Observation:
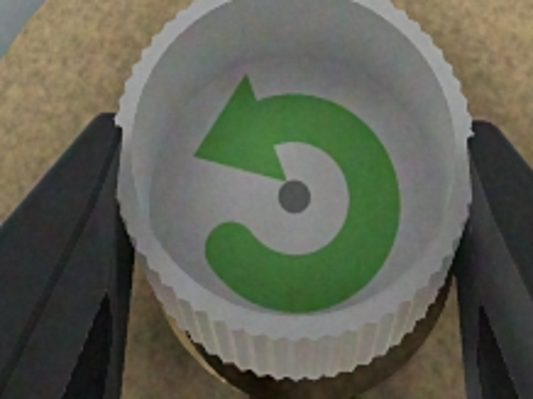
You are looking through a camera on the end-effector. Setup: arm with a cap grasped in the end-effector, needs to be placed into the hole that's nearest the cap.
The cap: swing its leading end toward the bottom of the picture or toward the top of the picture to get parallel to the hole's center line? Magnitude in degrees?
up, 7 degrees
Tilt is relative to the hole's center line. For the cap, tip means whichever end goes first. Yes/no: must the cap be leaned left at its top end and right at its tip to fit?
yes
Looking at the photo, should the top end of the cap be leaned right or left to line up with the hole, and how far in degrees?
Left, 5°
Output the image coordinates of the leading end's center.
(294, 203)
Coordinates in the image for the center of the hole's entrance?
(299, 222)
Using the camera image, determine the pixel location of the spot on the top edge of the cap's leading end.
(290, 52)
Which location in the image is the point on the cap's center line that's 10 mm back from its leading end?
(293, 166)
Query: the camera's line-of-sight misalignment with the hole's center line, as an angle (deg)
11 degrees
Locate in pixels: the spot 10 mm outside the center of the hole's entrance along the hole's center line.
(289, 202)
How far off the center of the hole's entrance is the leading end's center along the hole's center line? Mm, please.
Unclear from nearly end-on: probably 0 to 13 mm. A look from the side would help.
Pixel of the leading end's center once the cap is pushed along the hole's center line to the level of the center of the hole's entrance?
(301, 219)
